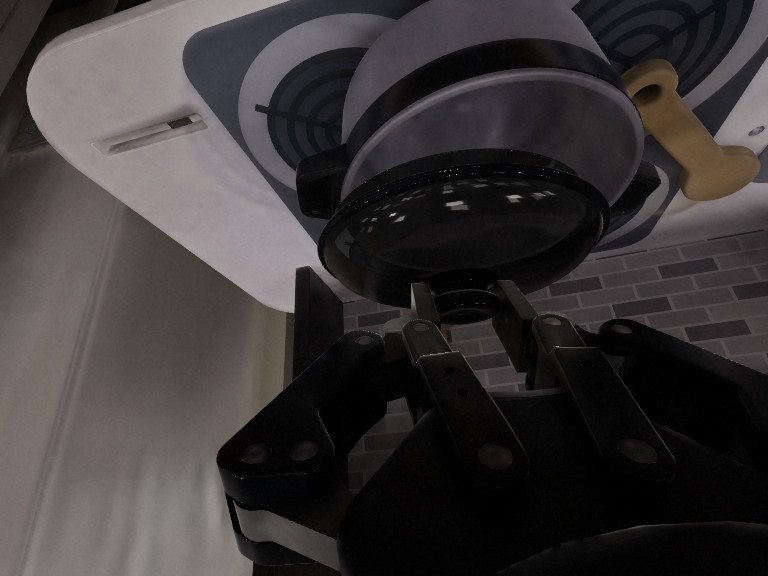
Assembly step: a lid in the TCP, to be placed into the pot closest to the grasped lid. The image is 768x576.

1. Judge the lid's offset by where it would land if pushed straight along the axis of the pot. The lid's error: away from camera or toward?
Away from the camera.

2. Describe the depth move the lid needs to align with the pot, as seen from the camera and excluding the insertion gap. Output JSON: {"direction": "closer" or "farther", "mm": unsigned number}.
{"direction": "closer", "mm": 3.9}

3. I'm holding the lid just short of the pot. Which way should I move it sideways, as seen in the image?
Right.

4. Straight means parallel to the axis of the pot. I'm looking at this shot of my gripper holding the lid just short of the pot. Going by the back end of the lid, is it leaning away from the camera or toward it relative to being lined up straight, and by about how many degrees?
Away from the camera, 4°

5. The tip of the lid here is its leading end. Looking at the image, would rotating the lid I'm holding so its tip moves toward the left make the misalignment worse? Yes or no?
No
